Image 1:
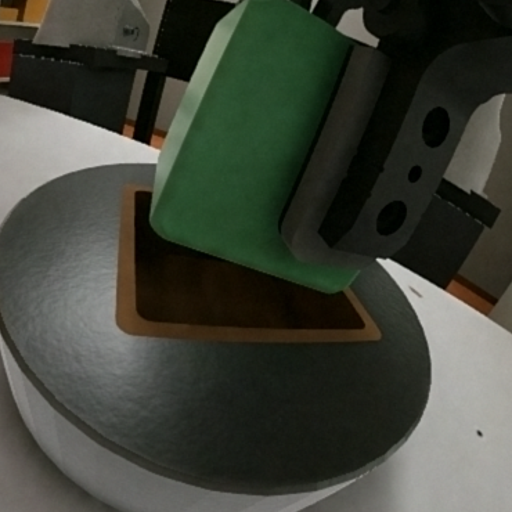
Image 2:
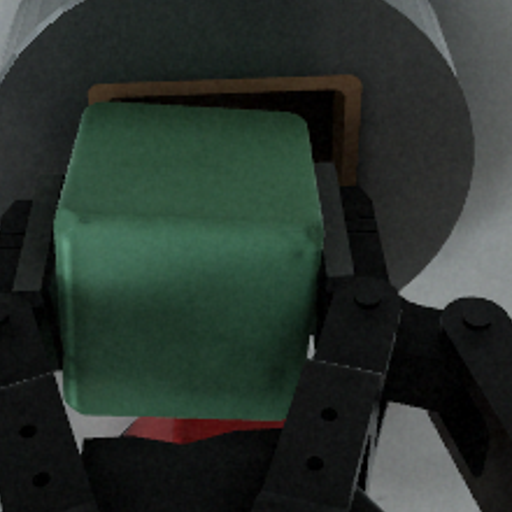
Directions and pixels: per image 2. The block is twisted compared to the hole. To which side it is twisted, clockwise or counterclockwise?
Clockwise
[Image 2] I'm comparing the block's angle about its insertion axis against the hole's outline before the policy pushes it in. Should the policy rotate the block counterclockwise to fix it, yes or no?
Yes.
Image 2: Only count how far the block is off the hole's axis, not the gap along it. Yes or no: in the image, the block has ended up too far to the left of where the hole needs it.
Yes
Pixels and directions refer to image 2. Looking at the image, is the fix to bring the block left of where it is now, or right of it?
The fix is to bring it right.
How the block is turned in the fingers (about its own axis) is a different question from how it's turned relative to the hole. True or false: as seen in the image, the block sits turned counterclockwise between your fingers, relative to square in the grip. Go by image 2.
False
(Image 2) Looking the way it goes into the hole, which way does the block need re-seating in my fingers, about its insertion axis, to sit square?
Counterclockwise
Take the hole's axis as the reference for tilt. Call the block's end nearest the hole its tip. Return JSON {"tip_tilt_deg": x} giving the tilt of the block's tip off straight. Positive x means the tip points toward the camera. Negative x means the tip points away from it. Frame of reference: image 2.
{"tip_tilt_deg": -8}
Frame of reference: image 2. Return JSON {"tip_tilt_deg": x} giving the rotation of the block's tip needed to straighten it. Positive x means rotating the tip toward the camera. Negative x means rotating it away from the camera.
{"tip_tilt_deg": 8}
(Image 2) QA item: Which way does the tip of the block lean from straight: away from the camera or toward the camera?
The tip leans 8° away from the camera.
